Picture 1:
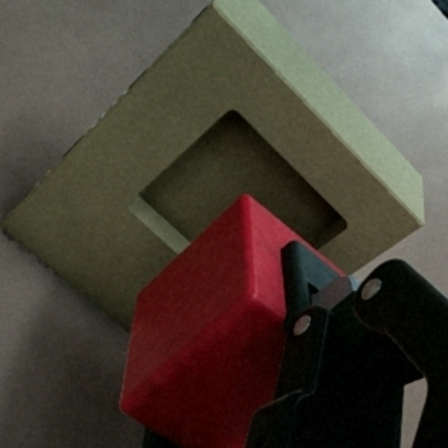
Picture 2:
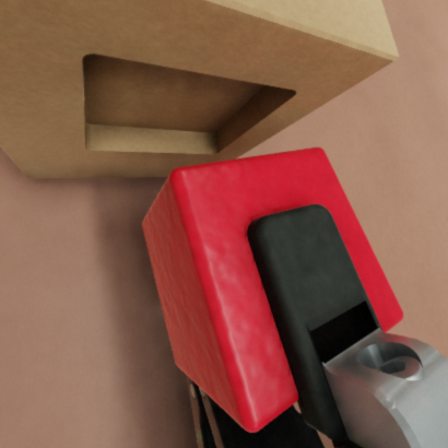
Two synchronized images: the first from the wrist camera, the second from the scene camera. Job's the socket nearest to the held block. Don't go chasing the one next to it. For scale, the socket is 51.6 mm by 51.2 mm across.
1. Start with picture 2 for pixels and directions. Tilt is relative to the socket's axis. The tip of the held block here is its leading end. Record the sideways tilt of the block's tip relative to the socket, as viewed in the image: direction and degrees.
Left, 11°
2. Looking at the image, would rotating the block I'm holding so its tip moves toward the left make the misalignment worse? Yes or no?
Yes
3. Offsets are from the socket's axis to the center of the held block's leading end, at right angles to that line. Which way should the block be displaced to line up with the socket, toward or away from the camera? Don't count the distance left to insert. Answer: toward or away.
toward
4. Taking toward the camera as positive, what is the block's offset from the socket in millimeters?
-10.9 mm
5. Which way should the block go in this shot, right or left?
It should go left.
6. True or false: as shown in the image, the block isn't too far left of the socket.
True
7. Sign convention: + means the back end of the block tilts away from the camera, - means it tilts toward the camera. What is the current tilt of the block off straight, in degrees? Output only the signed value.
-5
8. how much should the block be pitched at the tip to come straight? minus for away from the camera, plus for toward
+5°
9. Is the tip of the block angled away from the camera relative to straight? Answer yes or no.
yes
